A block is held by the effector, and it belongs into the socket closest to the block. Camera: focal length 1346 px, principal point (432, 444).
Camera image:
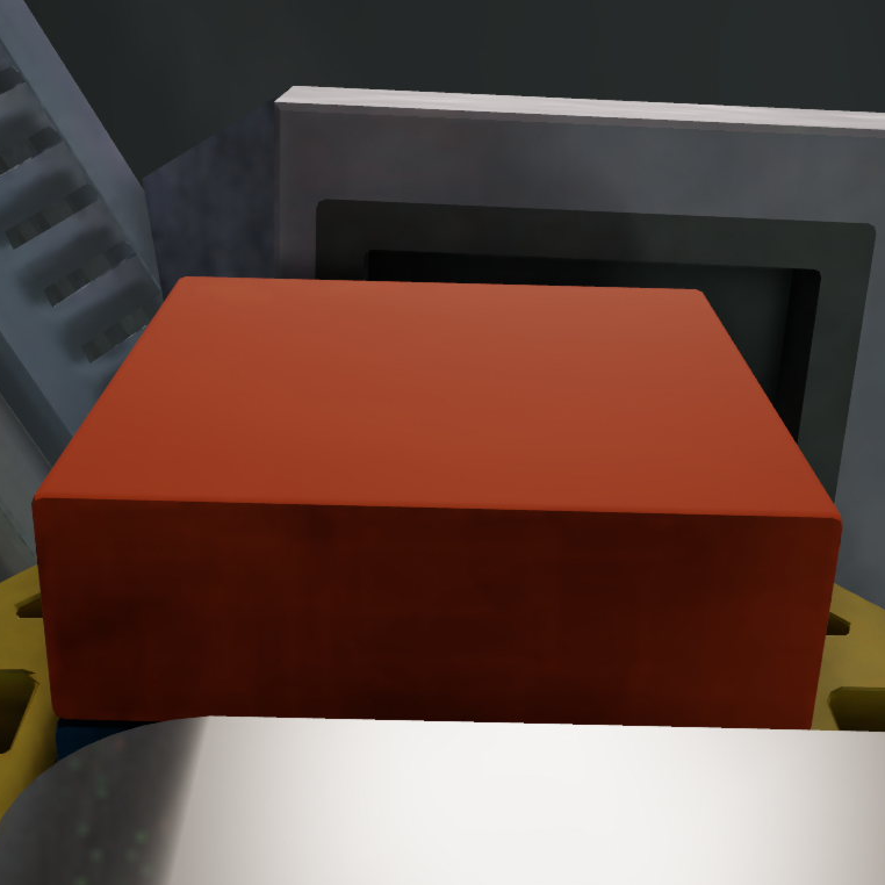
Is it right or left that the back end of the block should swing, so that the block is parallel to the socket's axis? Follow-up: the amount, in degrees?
right, 1°
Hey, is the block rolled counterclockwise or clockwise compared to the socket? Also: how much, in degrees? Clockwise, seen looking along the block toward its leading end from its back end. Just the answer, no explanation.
counterclockwise, 1°
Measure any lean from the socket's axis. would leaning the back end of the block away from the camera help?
no
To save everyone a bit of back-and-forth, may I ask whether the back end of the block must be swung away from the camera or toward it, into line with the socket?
Toward
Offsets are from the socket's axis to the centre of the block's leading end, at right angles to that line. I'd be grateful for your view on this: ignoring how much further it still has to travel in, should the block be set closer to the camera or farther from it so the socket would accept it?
farther
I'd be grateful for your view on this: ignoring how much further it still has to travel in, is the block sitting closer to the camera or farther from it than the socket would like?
closer
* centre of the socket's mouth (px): (575, 473)
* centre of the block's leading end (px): (434, 517)
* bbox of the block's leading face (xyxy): [178, 274, 703, 728]
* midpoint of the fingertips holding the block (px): (432, 556)
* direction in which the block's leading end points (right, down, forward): [0.01, -0.39, 0.92]
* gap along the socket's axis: 23.2 mm
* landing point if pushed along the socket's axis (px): (435, 448)
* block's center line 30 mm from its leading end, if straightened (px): (433, 641)
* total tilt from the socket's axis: 3°
